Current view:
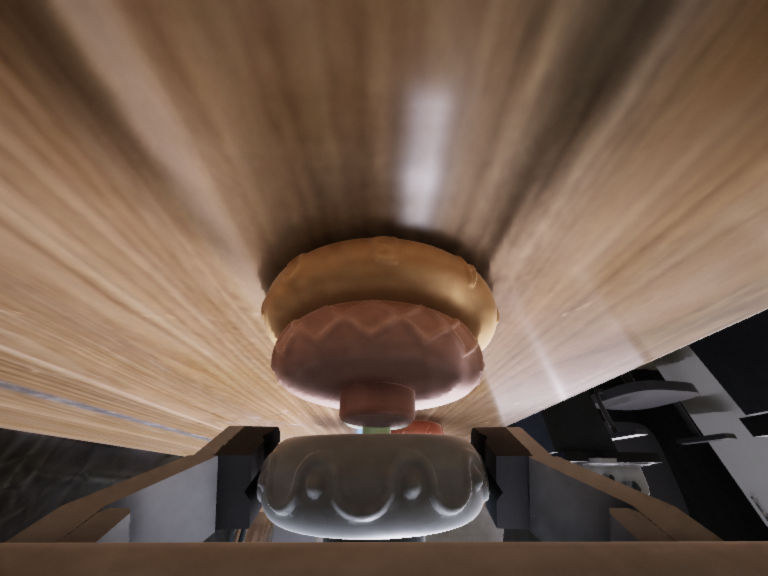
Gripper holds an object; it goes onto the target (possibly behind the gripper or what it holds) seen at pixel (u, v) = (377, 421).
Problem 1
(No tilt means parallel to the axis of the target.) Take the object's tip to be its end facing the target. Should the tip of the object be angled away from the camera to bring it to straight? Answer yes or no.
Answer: yes
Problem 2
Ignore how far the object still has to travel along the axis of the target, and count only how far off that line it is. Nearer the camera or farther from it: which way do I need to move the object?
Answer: Farther from it.
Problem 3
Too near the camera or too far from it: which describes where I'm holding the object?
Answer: Too near the camera.
